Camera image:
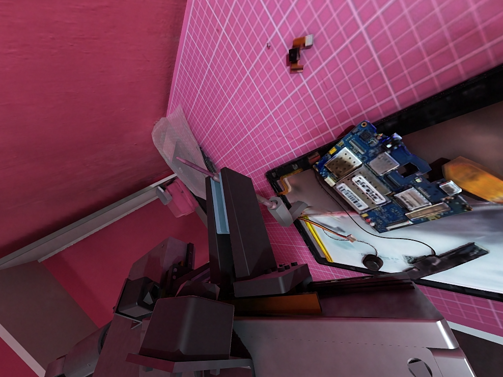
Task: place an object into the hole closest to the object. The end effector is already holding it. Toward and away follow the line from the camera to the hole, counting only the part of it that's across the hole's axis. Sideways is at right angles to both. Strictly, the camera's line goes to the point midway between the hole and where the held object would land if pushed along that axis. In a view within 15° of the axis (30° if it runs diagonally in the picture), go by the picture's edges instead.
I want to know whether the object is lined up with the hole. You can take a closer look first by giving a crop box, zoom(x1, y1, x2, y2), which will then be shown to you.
zoom(230, 150, 330, 250)
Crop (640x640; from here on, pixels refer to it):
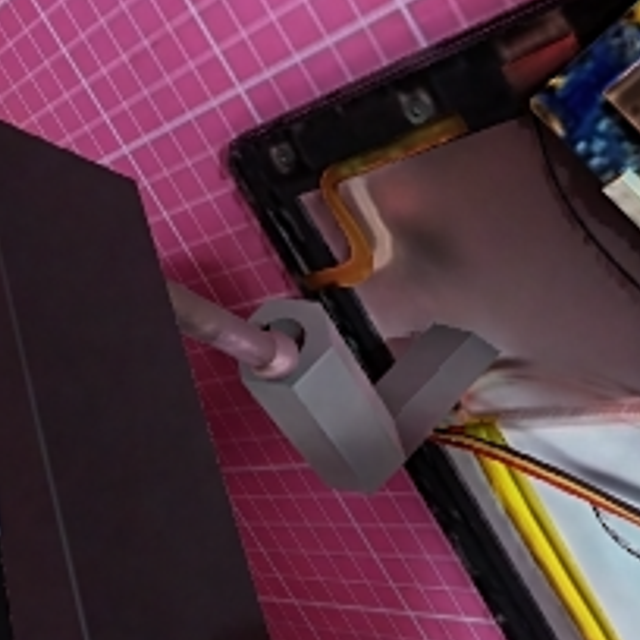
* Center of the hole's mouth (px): (280,340)
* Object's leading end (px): (279,359)
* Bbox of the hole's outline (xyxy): [256, 317, 305, 364]
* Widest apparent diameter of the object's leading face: 48 px
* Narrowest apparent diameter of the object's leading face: 41 px
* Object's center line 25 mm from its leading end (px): (196,317)
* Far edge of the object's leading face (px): (266,342)
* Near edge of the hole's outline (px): (293,358)
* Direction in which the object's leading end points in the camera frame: [0.57, 0.31, 0.76]
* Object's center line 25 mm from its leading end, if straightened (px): (218,275)
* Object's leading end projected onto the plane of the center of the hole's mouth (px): (285,367)
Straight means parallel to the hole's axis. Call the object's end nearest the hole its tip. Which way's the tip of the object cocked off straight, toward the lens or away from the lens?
Away
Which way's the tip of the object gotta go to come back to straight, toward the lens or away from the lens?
Toward
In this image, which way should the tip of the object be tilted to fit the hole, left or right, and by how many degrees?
Left, 14 degrees
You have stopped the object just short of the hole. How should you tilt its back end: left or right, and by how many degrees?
Right, 14°
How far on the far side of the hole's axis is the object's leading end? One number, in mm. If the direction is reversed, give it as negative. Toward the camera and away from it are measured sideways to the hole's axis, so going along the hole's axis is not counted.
-5
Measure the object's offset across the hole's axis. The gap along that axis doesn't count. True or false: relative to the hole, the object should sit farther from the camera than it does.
True
